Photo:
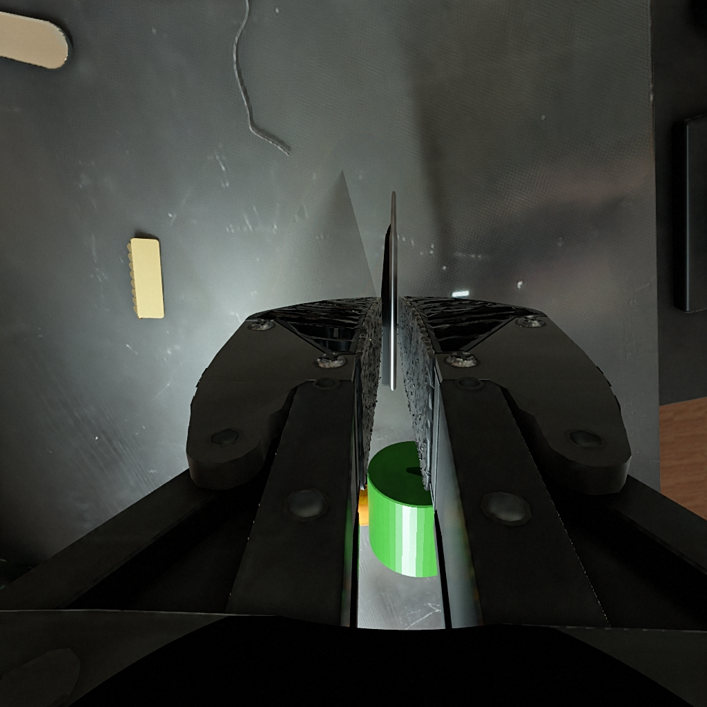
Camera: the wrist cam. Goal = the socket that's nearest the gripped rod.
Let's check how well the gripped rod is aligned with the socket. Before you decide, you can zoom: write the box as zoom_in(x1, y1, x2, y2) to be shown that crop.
zoom_in(320, 290, 530, 500)
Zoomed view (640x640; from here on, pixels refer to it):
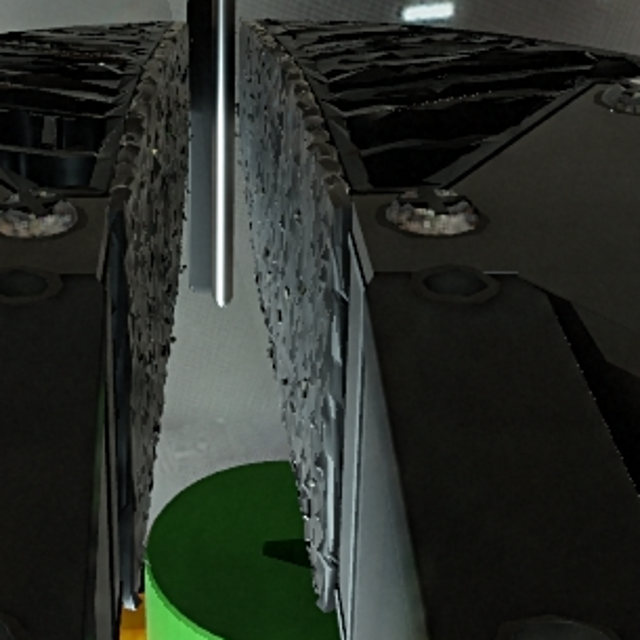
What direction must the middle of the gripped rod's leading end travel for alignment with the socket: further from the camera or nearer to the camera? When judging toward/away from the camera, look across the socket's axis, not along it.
nearer
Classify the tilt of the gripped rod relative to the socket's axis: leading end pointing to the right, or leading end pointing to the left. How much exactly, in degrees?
left, 1°
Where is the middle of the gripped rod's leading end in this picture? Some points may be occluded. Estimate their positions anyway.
(211, 301)
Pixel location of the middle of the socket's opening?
(298, 548)
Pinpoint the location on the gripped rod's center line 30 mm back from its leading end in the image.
(212, 48)
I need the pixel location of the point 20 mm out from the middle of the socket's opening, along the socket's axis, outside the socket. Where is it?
(302, 400)
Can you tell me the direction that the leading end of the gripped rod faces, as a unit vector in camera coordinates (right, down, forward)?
[0.03, 0.90, 0.44]
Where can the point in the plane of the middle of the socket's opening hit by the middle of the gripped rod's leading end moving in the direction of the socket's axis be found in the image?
(212, 506)
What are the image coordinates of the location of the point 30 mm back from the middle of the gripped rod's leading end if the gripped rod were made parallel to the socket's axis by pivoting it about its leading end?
(210, 45)
